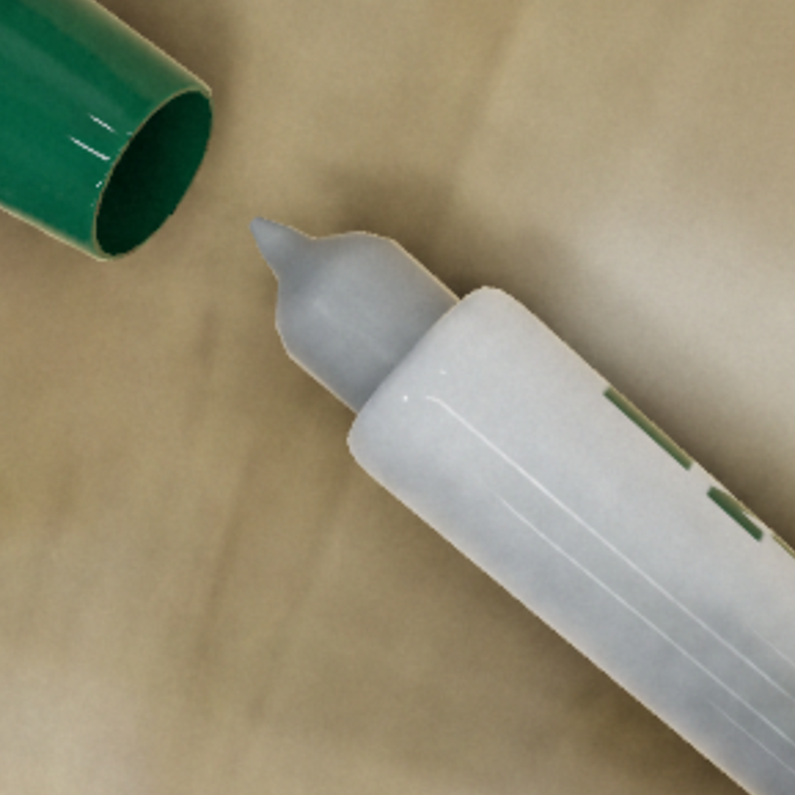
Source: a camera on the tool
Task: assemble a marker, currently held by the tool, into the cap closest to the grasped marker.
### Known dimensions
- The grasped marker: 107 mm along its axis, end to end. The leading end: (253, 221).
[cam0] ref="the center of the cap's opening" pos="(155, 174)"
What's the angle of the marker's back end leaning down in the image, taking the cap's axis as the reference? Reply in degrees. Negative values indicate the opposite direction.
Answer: 9
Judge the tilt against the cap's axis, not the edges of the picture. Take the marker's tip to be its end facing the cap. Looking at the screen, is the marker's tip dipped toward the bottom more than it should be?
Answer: No
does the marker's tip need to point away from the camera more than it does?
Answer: yes
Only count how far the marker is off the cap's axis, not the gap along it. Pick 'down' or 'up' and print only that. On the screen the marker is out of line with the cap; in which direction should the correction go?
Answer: down
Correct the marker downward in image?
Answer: Yes
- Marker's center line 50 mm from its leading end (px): (751, 655)
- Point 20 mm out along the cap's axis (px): (399, 329)
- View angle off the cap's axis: 70°
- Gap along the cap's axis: 7.3 mm
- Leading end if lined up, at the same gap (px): (246, 232)
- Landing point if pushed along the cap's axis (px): (162, 163)
